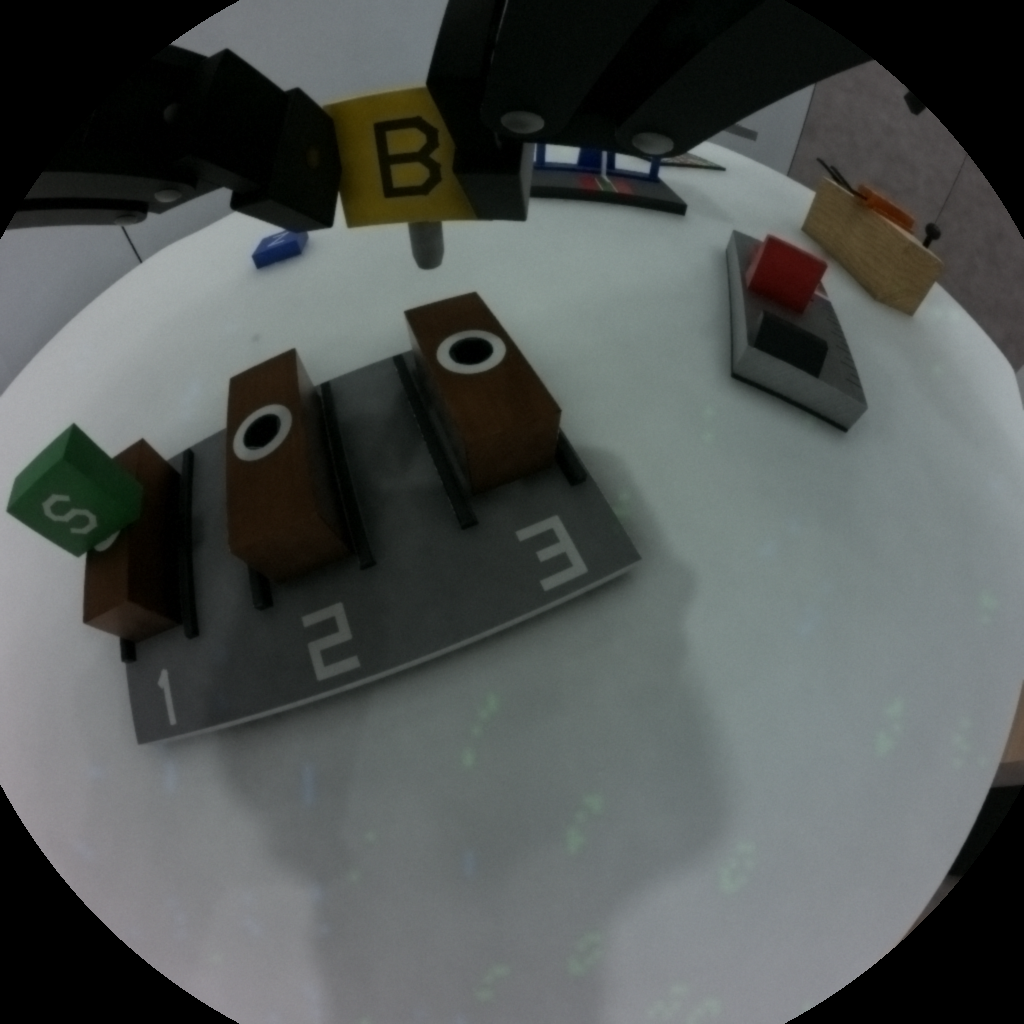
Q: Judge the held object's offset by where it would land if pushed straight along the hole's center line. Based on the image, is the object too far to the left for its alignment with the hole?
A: Yes

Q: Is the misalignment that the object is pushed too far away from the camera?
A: Yes

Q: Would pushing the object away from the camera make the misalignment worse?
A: Yes

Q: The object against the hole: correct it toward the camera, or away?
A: toward the camera
